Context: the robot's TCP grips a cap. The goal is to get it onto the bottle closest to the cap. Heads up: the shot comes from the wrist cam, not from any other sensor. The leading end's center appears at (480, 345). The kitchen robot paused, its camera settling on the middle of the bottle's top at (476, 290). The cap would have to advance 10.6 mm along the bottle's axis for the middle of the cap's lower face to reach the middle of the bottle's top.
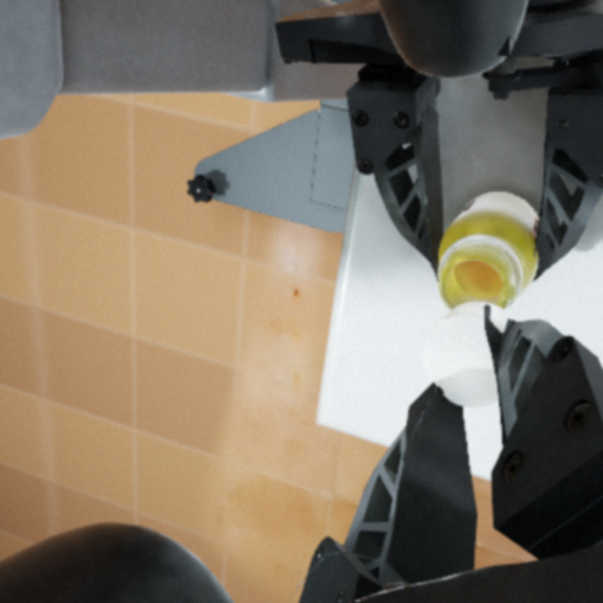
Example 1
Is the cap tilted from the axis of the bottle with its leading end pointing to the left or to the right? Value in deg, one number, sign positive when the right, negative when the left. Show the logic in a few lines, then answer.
Leading end at (480, 345)
10 mm back along its center line: (473, 355)
If it were straight, that would be at (476, 359)
The difference has a component of 4.0 px to the left
At about 3.1 px/mm, that's 4.0 / 3.1 = 1.3 mm
Its tail end leans asin(1.3 / 10) = 7° that way, so its leading end points to the right
=> +7
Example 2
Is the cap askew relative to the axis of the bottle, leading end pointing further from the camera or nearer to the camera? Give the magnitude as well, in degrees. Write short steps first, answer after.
If it were straight, the cap would be seen about 28° from end-on
It's seen about 23° from end-on
Its tail end leans 28 - 23 = 5° nearer to the camera, so its leading end points further from the camera
=> further, 5 deg
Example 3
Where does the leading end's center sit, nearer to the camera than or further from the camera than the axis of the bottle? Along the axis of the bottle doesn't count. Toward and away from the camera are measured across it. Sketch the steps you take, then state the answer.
Leading end at (480, 345), bottle at (476, 290)
Gap along the axis ≈ 10.6 mm
Pushed straight on, it lands at (484, 332)
Its miss has a component of 36.3 px further from the camera
Scale that way ≈ 2.55 px/mm
Offset = 36.3 / 2.55 = 14.2 mm
=> further
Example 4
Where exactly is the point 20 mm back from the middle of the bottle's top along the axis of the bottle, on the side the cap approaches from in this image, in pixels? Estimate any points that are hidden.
(466, 312)
